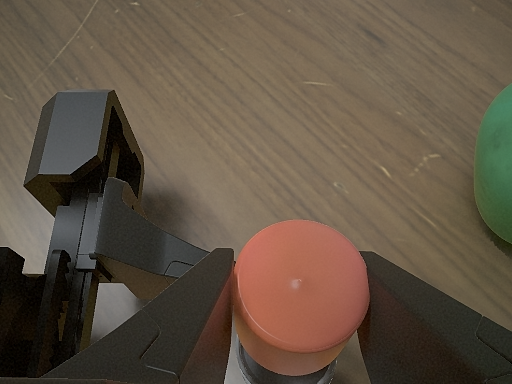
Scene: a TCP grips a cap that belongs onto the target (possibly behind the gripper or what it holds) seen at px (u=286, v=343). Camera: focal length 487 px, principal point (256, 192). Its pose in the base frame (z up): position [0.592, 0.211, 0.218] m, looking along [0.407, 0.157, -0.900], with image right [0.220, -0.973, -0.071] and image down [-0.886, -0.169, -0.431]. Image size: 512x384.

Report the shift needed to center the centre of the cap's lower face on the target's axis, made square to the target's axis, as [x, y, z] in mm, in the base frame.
[-6.1, 0.3, 0.0]

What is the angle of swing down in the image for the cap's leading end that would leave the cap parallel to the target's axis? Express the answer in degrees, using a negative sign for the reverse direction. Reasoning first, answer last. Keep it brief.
Leading end at (291, 314)
20 mm back along its center line: (299, 287)
If it were straight, that would be at (291, 294)
The difference has a component of 6.5 px up in the image
At about 4.94 px/mm, that's 6.5 / 4.94 = 1.3 mm
Its top leans asin(1.3 / 20) = 4° that way, so its leading end points down in the image
Answer: -4

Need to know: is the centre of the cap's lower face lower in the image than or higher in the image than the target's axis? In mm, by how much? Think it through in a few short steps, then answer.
Leading end at (291, 314), target at (286, 343)
Gap along the axis ≈ 4.3 mm
Pushed straight on, it lands at (292, 318)
Its miss has a component of 25.1 px up in the image
Scale that way ≈ 4.23 px/mm
Offset = 25.1 / 4.23 = 5.9 mm
Answer: Higher, 5.9 mm

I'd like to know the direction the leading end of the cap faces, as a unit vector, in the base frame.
[-0.08, 0.07, -0.99]

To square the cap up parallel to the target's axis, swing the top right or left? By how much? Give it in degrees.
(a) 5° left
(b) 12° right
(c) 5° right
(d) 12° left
a

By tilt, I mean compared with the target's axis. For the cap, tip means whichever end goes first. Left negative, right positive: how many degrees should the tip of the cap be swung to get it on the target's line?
5°

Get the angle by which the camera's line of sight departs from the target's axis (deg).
8°

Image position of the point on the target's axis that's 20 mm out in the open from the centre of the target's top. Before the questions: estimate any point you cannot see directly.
(284, 328)

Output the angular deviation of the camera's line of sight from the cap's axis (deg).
16°

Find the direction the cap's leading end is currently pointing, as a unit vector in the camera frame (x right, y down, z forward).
[-0.01, 0.49, 0.87]
